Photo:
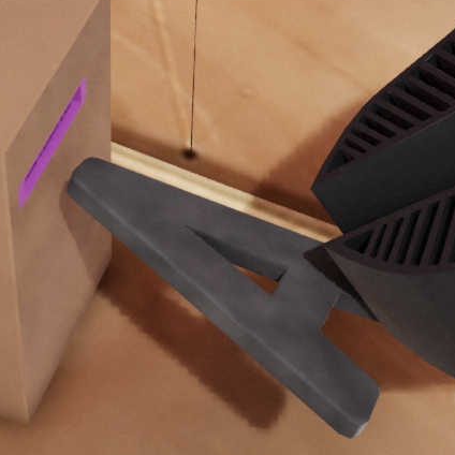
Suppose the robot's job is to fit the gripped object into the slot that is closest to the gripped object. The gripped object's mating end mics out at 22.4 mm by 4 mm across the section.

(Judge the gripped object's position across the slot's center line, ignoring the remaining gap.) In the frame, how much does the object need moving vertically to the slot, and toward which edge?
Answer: 4 mm, toward the top edge
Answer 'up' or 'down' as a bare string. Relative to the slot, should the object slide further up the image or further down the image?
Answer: up
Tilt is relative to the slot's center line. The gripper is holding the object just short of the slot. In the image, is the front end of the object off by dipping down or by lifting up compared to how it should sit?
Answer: up
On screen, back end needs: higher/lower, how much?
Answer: Higher, 14°
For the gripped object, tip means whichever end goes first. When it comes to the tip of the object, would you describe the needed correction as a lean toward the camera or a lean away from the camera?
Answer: Away
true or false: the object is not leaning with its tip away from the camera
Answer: true
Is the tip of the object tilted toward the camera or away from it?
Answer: toward
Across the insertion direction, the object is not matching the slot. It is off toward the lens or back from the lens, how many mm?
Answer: Back from the lens, 3 mm.
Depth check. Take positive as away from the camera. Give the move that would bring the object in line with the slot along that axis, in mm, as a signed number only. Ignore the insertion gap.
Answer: -3
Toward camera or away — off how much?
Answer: 3 mm away from the camera.
